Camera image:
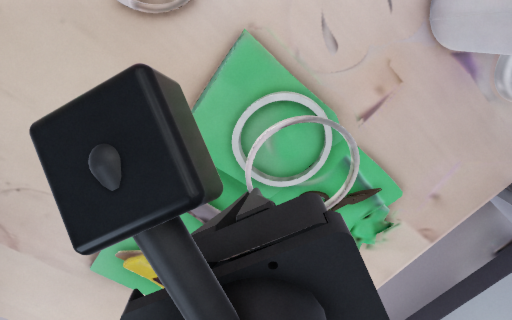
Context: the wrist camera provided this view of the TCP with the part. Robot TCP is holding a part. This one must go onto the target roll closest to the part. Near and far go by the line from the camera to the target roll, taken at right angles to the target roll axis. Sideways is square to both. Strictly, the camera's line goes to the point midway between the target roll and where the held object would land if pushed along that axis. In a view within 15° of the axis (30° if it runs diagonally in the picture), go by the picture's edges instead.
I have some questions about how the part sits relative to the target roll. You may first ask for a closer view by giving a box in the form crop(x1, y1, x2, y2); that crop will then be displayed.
crop(190, 60, 370, 240)
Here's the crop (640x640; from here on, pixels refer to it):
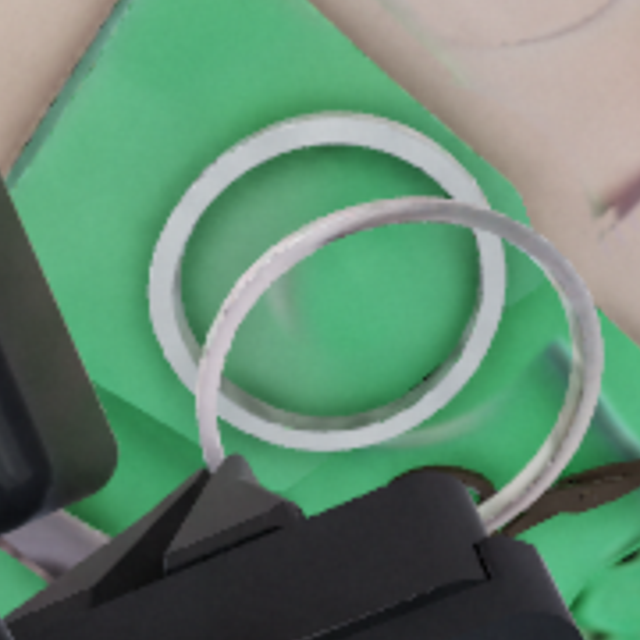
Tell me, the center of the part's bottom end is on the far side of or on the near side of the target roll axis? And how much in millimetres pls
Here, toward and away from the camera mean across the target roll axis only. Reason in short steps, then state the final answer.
Leading end at [393, 393], target roll at [328, 298]
Gap along the axis ≈ 39.0 mm
Pushed straight on, it lands at [361, 323]
Its miss has a component of 35.9 px to the far side
Scale that way ≈ 3.74 px/mm
Offset = 35.9 / 3.74 = 9.6 mm
Final answer: far side, 9.6 mm
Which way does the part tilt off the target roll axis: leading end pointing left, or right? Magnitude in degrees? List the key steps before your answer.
Leading end at [393, 393]
10 mm back along its center line: [403, 416]
If it were straight, that would be at [403, 415]
The difference has a component of 0.6 px left
At about 5.02 px/mm, that's 0.6 / 5.02 = 0.1 mm
Its back end leans asin(0.1 / 10) = 1° that way, so its leading end points right
Final answer: right, 1°
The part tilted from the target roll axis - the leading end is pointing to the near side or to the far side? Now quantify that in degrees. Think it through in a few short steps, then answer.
Leading end at [393, 393]
10 mm back along its center line: [403, 416]
If it were straight, that would be at [403, 415]
The difference has a component of 0.4 px to the far side
At about 4.31 px/mm, that's 0.4 / 4.31 = 0.1 mm
Its back end leans asin(0.1 / 10) = 1° that way, so its leading end points to the near side
Final answer: near side, 1°
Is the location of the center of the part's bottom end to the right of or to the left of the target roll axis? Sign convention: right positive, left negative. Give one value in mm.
4.8
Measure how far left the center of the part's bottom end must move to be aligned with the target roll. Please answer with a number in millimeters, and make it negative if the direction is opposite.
4.8
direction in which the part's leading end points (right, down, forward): [-0.05, -0.42, 0.90]
